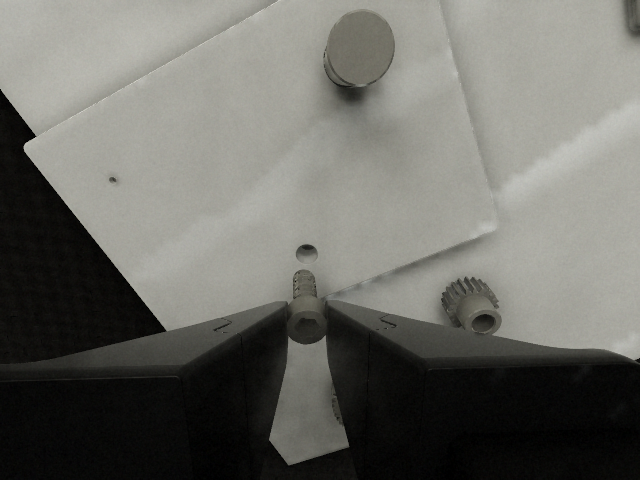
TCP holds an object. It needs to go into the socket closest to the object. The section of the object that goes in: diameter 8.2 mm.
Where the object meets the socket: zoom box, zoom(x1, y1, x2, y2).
zoom(250, 220, 380, 350)
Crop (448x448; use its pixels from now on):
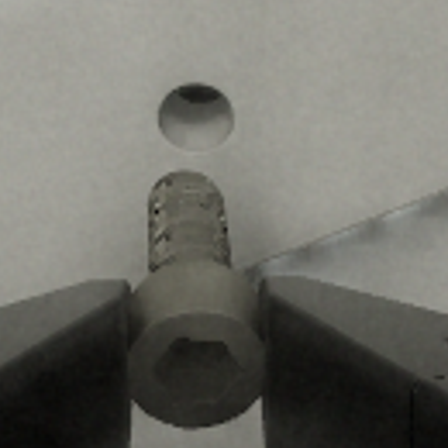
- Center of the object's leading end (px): (185, 203)
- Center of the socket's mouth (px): (196, 119)
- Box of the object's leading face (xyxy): [147, 170, 223, 235]
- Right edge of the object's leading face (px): (224, 204)
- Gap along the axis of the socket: 16.6 mm
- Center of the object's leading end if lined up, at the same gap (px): (190, 188)
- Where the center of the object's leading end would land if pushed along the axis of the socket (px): (191, 132)

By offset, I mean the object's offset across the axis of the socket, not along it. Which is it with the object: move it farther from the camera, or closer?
Move it closer to the camera, 1.8 mm.

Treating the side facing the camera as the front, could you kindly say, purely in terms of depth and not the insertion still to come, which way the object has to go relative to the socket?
Toward the front
